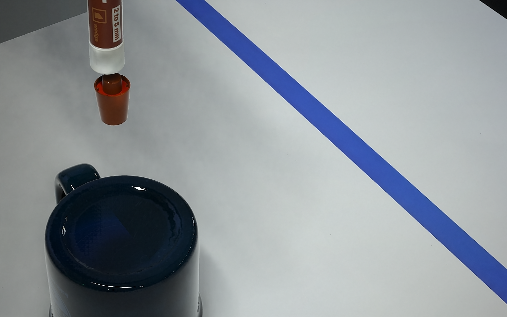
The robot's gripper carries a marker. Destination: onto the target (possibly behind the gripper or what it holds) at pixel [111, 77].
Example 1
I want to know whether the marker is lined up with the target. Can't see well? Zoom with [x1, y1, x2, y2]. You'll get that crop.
[40, 0, 140, 100]
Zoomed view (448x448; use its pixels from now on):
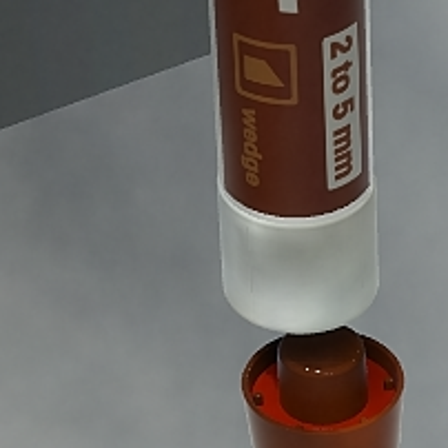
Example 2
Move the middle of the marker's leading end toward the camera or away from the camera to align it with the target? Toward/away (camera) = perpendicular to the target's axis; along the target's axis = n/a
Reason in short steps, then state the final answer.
Bottom at (301, 285), target at (320, 344)
Gap along the axis ≈ 6.8 mm
Pushed straight on, it lands at (303, 330)
Its miss has a component of 15.3 px away from the camera
Scale that way ≈ 5.53 px/mm
Offset = 15.3 / 5.53 = 2.8 mm
Answer: toward
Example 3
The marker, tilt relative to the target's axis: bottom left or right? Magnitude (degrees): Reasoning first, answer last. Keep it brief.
Bottom at (301, 285)
30 mm back along its center line: (292, 75)
If it were straight, that would be at (288, 74)
The difference has a component of 4.1 px right
At about 9.15 px/mm, that's 4.1 / 9.15 = 0.4 mm
Its rear end leans asin(0.4 / 30) = 1° that way, so its bottom points left
Answer: 1° left
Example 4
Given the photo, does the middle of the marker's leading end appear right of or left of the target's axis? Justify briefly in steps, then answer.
Bottom at (301, 285), target at (320, 344)
Gap along the axis ≈ 6.8 mm
Pushed straight on, it lands at (303, 330)
Its miss has a component of 16.1 px left
Scale that way ≈ 8.66 px/mm
Offset = 16.1 / 8.66 = 1.9 mm
Answer: left
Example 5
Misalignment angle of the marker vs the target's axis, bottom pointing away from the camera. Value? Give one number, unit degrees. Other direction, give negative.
1
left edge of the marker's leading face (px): (223, 287)
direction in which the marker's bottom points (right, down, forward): [-0.08, 0.70, 0.71]
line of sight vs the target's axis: 50°
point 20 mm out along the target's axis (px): (313, 209)
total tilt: 1°
